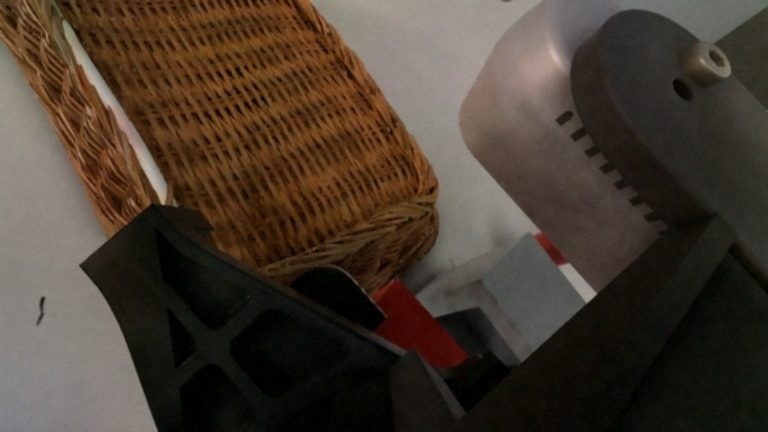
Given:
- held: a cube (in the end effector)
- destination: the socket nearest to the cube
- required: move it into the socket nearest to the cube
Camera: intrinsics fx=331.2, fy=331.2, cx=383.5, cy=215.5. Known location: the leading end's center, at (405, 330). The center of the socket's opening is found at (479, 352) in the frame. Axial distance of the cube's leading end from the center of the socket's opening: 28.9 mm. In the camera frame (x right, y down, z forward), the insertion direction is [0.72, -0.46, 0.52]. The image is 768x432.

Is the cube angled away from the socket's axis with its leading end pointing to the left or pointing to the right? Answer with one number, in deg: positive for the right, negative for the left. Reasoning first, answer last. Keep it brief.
Leading end at (405, 330)
10 mm back along its center line: (394, 345)
If it were straight, that would be at (390, 343)
The difference has a component of 4.4 px to the right
At about 2.16 px/mm, that's 4.4 / 2.16 = 2.0 mm
Its rear end leans asin(2.0 / 10) = 12° that way, so its leading end points to the left
Answer: -12
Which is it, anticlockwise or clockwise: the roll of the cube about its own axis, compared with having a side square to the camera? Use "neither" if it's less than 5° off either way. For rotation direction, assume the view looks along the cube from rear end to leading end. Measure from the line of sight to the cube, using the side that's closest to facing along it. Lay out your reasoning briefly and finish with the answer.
Across its leading end, its midline runs from (371, 294) to (438, 367)
Square to the camera, that would run from (366, 300) to (447, 363)
So it's rolled about 18° clockwise
Answer: clockwise
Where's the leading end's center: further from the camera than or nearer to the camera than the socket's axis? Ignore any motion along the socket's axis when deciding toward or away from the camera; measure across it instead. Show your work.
Leading end at (405, 330), socket at (479, 352)
Gap along the axis ≈ 28.9 mm
Pushed straight in, it lands at (441, 297)
Its miss has a component of 11.7 px nearer to the camera
Scale that way ≈ 0.92 px/mm
Offset = 11.7 / 0.92 = 12.7 mm
Answer: nearer
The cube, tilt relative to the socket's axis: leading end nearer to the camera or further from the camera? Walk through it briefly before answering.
If it were straight, the cube would be seen about 68° from end-on
It's seen about 58° from end-on
Its rear end leans 68 - 58 = 10° nearer to the camera, so its leading end points further from the camera
Answer: further
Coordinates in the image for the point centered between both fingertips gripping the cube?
(377, 362)
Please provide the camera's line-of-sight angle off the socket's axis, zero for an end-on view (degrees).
61
